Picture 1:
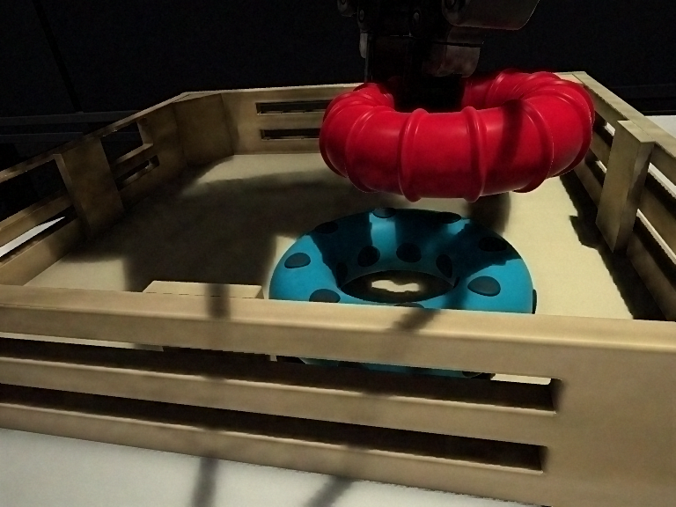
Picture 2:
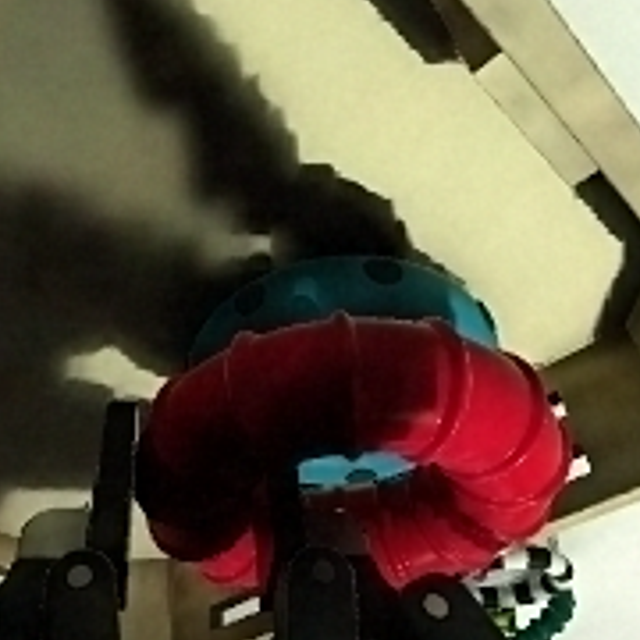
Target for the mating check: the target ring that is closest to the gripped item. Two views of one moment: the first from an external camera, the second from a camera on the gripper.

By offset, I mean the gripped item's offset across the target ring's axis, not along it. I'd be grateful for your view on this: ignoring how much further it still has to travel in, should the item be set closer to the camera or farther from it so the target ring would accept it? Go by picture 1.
closer
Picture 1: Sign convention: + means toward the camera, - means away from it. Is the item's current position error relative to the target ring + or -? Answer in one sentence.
The error is -.
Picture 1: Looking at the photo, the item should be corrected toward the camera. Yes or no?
Yes
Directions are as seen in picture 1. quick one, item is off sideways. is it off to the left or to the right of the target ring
to the right
